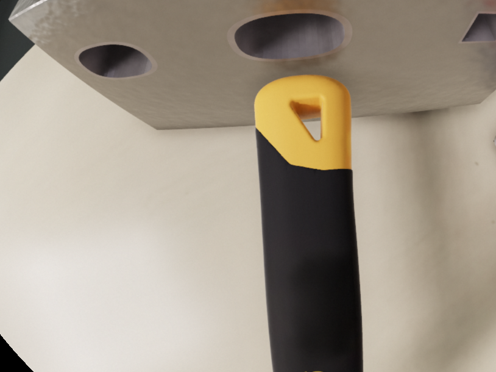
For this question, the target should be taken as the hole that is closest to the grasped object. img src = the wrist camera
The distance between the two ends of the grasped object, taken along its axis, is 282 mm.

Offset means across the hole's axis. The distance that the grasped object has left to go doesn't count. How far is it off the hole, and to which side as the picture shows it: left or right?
3.6 mm to the right
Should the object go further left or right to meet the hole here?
left
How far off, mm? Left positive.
-3.6 mm
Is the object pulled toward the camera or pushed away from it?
pushed
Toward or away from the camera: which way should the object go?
Toward the camera
